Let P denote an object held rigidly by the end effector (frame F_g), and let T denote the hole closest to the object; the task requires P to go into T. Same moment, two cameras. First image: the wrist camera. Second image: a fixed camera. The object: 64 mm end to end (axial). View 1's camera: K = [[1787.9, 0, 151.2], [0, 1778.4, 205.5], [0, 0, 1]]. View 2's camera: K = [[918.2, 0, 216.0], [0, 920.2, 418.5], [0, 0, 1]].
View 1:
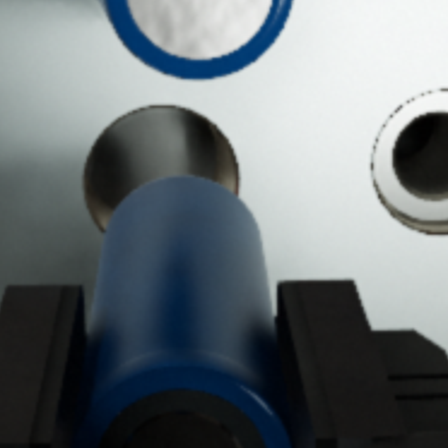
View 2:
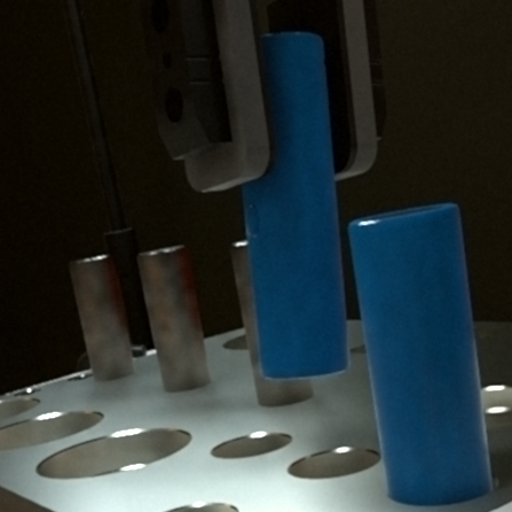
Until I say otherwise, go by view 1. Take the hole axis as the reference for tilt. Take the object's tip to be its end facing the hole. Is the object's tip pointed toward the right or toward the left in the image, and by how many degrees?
Toward the right, 6°
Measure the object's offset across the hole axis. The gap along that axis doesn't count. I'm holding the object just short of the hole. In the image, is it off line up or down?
down
